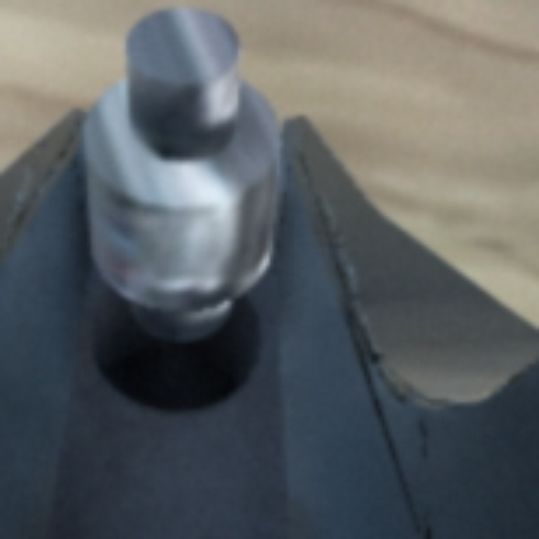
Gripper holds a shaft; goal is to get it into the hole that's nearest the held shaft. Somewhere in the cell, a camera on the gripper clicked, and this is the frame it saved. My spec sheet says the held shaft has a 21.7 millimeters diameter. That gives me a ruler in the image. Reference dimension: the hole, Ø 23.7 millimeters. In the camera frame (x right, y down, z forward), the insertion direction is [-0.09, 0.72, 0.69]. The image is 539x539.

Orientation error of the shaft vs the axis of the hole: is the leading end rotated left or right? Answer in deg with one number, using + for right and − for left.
4
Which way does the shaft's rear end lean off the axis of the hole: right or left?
left
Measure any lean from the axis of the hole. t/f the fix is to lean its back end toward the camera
true
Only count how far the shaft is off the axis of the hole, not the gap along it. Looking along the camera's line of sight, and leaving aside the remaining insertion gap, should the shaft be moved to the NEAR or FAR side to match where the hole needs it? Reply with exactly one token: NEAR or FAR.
FAR
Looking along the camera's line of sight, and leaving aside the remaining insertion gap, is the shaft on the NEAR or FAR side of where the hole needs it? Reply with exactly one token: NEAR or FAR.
NEAR
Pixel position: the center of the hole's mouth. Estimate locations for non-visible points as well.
(175, 332)
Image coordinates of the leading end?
(181, 299)
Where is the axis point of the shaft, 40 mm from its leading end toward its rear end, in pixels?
(182, 66)
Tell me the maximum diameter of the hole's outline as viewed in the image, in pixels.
172 px
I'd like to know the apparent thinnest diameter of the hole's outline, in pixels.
147 px
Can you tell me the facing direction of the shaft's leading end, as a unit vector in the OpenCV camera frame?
[-0.03, 0.76, 0.65]
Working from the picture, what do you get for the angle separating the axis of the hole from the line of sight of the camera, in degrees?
33°
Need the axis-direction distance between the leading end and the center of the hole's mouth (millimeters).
14.9 mm
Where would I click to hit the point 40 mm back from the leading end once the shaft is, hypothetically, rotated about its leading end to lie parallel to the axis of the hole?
(204, 78)
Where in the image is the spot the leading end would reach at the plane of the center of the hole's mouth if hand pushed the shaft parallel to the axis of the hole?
(175, 363)
